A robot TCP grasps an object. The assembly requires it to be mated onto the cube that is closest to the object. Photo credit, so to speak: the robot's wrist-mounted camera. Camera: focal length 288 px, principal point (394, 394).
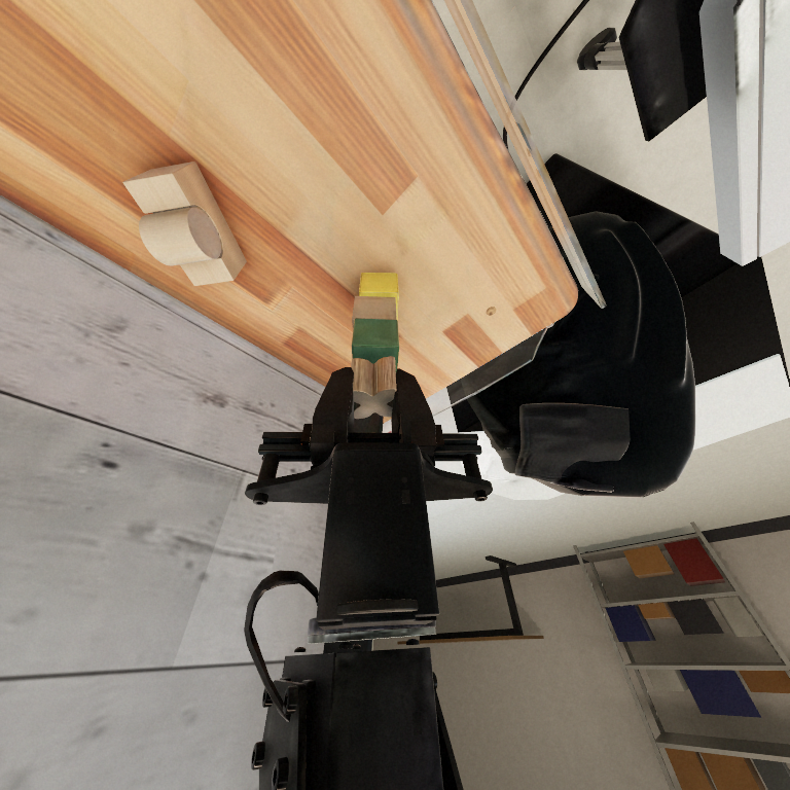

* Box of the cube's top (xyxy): [351, 345, 399, 380]
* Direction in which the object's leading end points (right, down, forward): [-0.03, -0.76, 0.65]
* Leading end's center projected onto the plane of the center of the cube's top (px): (375, 357)
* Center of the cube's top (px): (375, 364)
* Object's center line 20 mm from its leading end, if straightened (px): (373, 398)
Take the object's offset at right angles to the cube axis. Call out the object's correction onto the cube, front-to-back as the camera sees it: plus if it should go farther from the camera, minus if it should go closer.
+5.6 mm
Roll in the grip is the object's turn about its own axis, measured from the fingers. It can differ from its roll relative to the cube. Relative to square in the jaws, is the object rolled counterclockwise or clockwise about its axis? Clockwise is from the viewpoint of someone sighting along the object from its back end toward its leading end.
Counterclockwise
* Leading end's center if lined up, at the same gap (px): (374, 379)
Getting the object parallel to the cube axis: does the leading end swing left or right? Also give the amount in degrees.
0 deg
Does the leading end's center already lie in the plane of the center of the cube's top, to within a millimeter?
No
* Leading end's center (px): (374, 372)
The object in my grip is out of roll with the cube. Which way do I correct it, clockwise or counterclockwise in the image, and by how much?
Clockwise, by 6°.
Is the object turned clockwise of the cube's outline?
No.
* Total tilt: 1 deg
